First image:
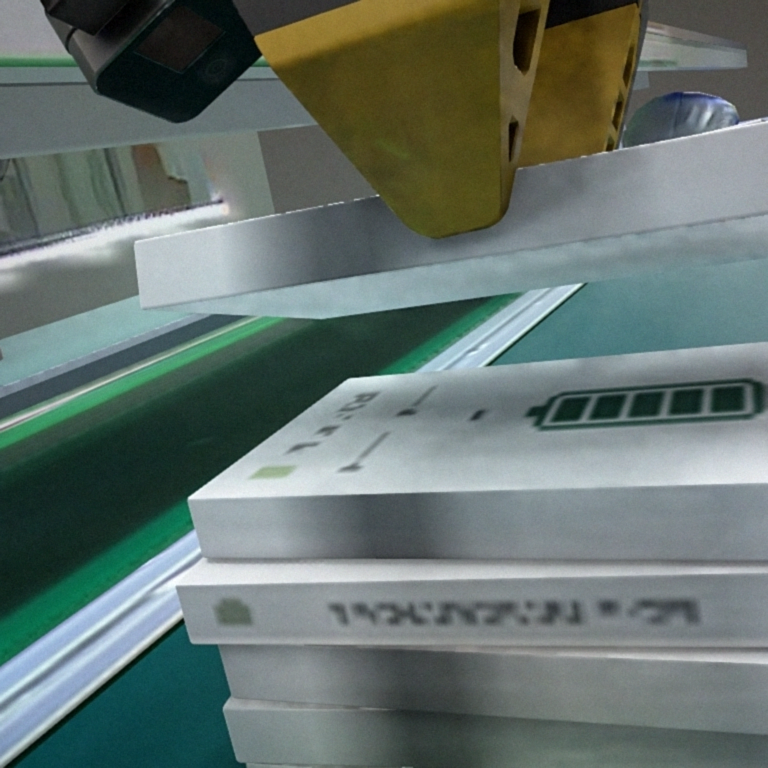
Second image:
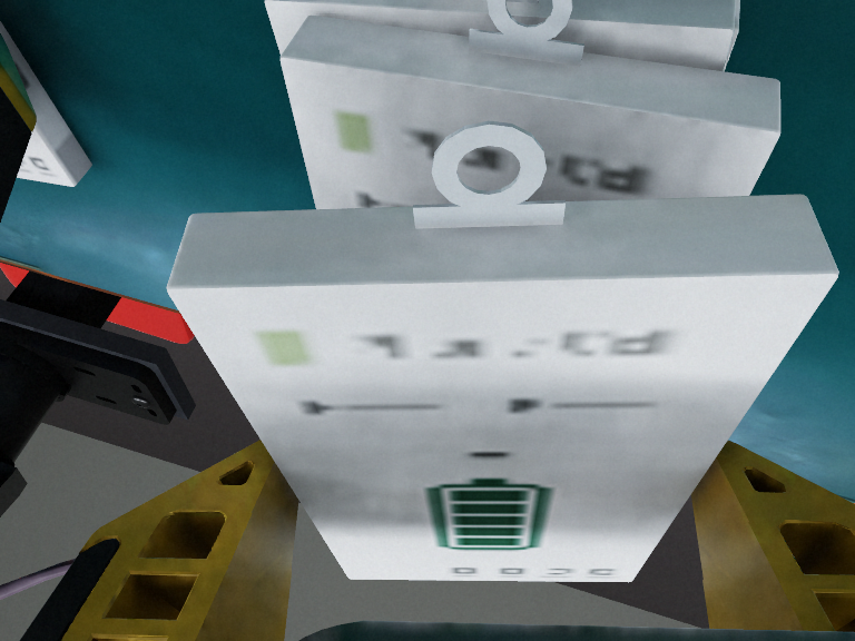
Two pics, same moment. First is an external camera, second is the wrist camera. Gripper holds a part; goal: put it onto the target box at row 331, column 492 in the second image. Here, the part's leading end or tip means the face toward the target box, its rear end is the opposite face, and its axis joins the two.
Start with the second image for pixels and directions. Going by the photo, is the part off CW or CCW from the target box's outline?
It's off 2° CCW.
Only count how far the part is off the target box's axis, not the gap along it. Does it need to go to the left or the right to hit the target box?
left
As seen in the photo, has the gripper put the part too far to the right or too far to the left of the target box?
It has put it too far to the right.
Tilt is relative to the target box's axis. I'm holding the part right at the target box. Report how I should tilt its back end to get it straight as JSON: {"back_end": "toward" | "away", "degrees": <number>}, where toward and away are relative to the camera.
{"back_end": "away", "degrees": 2}
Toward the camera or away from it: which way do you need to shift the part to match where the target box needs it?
Away
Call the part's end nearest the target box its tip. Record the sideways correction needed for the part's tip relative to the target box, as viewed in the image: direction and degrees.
Right, 14°
